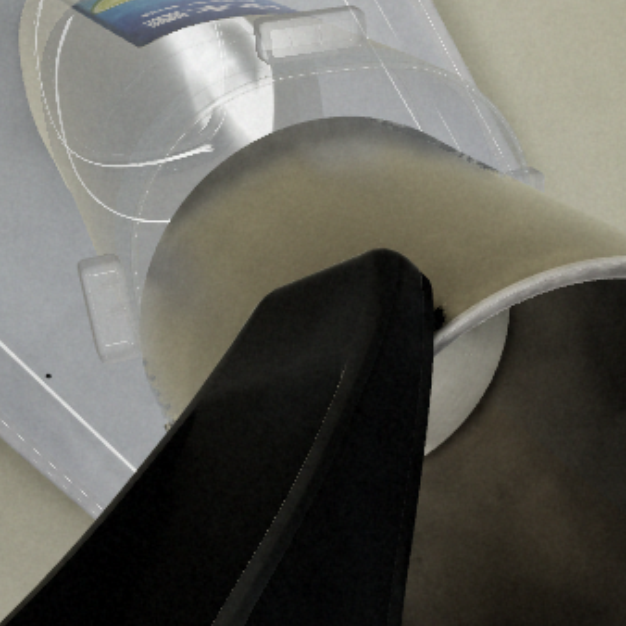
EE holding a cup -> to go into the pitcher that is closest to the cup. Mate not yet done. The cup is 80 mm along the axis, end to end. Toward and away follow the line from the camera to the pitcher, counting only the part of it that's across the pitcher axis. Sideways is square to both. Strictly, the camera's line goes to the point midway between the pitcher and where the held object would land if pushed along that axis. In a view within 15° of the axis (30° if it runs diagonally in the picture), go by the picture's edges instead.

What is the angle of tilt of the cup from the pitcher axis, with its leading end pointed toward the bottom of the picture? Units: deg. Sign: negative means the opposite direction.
1.4
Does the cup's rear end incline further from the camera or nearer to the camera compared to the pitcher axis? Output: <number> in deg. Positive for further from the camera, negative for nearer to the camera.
-3.6
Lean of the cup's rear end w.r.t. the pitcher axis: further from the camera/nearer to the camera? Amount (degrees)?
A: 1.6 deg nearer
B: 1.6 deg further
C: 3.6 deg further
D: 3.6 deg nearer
D
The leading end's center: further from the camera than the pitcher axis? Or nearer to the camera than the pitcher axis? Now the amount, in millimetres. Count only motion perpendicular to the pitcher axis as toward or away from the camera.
0.2 mm nearer
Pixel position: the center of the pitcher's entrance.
[353, 276]
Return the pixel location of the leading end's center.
[339, 315]
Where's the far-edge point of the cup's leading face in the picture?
[452, 425]
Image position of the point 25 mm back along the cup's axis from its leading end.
[395, 368]
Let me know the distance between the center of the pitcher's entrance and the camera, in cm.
20.1 cm
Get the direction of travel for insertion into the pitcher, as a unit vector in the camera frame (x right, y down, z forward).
[-0.46, -0.45, 0.77]
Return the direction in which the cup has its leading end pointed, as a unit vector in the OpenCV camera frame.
[-0.44, -0.40, 0.80]
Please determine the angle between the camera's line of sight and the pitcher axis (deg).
31.4
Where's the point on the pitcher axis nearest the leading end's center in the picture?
[366, 289]
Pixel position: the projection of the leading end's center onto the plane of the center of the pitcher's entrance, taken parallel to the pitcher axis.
[326, 301]
